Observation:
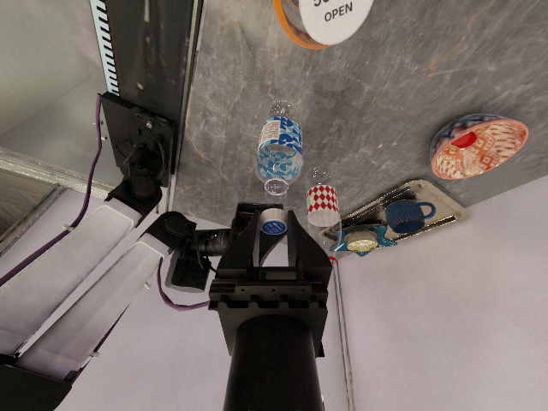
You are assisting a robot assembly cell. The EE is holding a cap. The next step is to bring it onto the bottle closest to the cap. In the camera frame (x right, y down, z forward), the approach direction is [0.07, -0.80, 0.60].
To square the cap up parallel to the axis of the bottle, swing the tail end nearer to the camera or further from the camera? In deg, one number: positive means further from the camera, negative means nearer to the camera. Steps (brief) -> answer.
If it were straight, the cap would be seen about 57° from end-on
It's seen about 53° from end-on
Its tail end leans 57 - 53 = 4° nearer to the camera, so its leading end points further from the camera
Answer: 4
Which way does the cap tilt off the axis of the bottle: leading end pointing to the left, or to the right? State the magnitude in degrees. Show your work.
Leading end at (273, 216)
10 mm back along its center line: (273, 224)
If it were straight, that would be at (273, 224)
The difference has a component of 0.6 px to the right
At about 0.93 px/mm, that's 0.6 / 0.93 = 0.6 mm
Its tail end leans asin(0.6 / 10) = 3° that way, so its leading end points to the left
Answer: 3° left
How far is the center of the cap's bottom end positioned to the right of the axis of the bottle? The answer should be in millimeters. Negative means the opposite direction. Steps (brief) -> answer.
Leading end at (273, 216), bottle at (275, 197)
Gap along the axis ≈ 28.3 mm
Pushed straight on, it lands at (275, 197)
Its miss has a component of 0.1 px to the right
Scale that way ≈ 0.83 px/mm
Offset = 0.1 / 0.83 = 0.1 mm
Answer: 0.1
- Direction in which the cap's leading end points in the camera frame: [0.00, -0.76, 0.64]
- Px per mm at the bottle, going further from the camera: 0.5
